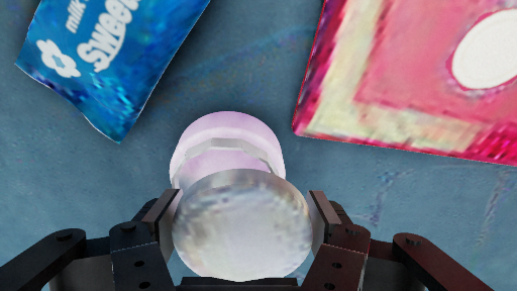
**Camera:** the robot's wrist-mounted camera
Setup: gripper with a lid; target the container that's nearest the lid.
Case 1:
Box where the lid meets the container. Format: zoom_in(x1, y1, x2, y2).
zoom_in(170, 61, 400, 291)
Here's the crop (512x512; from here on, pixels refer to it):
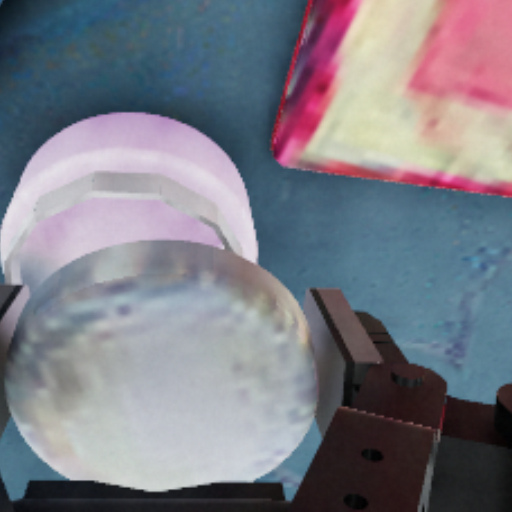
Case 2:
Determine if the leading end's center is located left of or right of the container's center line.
Right
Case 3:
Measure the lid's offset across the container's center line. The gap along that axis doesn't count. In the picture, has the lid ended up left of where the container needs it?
No
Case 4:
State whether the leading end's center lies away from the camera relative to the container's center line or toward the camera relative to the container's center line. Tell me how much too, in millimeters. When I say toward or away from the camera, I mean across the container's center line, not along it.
Away, 0.7 mm
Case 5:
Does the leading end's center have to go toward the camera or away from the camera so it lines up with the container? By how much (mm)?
Toward, 0.7 mm
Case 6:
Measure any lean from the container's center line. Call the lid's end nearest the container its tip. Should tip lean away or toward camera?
toward
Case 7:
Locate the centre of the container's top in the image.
(125, 291)
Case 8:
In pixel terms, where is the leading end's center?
(164, 362)
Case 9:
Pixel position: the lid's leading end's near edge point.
(174, 237)
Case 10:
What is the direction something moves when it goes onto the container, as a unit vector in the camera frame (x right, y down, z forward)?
[-0.02, -0.54, 0.84]
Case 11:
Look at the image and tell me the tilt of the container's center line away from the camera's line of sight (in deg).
41 degrees
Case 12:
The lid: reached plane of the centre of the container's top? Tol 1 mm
No
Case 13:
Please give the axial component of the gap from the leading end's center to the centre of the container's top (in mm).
20.0 mm
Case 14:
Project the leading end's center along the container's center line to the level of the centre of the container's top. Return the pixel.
(165, 295)
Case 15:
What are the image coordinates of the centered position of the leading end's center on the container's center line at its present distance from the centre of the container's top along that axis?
(118, 357)
